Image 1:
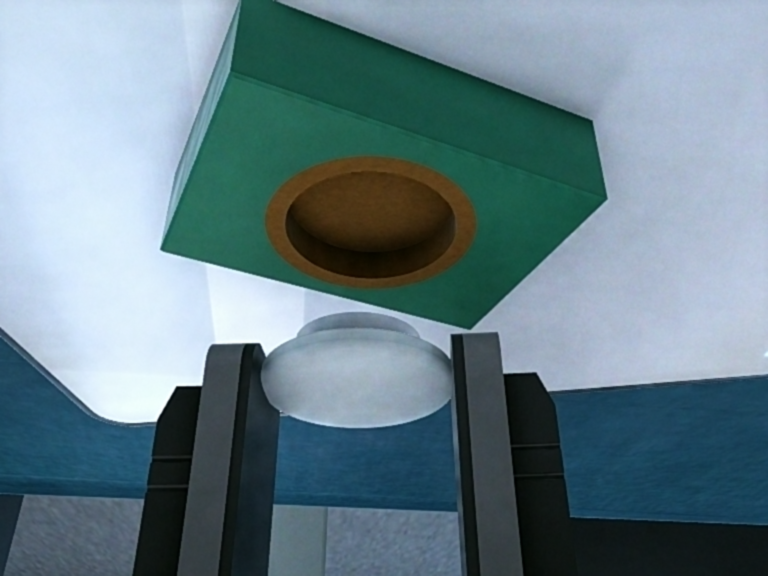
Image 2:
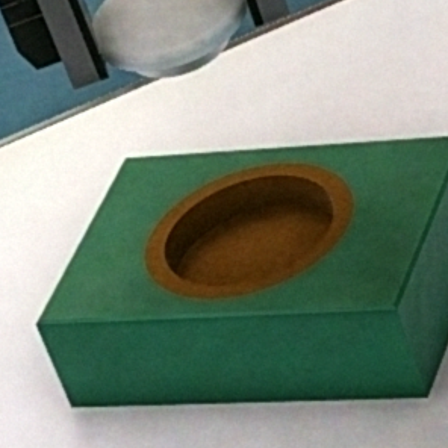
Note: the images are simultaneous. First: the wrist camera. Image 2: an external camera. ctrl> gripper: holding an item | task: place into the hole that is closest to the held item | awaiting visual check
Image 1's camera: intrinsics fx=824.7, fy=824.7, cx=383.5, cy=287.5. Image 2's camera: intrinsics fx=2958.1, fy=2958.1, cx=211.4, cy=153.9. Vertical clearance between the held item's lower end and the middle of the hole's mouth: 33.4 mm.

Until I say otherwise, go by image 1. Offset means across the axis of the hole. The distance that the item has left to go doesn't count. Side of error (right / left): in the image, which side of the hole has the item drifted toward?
Left
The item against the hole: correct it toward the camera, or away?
away
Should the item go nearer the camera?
No
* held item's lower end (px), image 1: (358, 342)
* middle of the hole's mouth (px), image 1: (370, 229)
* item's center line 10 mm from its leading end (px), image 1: (357, 402)
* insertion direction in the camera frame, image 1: [0.00, -0.82, 0.57]
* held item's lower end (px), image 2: (179, 45)
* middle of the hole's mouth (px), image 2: (248, 229)
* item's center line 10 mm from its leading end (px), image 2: (163, 1)
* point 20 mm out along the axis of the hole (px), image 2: (216, 142)
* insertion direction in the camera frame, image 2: [0.30, 0.80, 0.53]
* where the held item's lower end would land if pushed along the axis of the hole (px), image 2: (233, 190)
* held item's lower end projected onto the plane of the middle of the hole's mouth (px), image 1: (362, 179)
